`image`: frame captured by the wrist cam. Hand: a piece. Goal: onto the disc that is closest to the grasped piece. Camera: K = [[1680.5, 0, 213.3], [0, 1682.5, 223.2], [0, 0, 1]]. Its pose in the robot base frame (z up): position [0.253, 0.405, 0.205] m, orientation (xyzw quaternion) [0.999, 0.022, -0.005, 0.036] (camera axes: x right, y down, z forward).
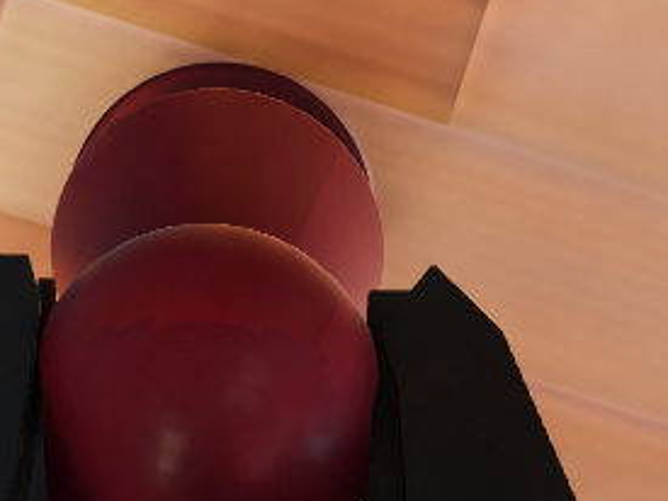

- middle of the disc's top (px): (219, 216)
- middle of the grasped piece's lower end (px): (217, 251)
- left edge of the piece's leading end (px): (52, 250)
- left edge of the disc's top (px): (63, 216)
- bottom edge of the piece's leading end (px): (217, 408)
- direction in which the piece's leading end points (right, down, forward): [0.02, -0.23, 0.97]
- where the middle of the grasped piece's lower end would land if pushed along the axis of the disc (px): (218, 237)
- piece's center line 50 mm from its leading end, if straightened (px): (211, 301)

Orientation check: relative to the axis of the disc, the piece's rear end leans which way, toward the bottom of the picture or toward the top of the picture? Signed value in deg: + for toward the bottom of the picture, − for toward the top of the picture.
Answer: 9

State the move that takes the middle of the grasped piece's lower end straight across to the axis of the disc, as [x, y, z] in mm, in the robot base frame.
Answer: [-0.1, 2.6, 0.0]

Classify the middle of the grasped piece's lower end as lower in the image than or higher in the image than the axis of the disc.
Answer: lower

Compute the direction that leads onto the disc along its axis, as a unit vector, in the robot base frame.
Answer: [0.00, 0.00, -1.00]

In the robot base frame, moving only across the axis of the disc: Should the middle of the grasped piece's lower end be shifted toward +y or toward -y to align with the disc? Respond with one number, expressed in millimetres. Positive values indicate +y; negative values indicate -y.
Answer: 2.6
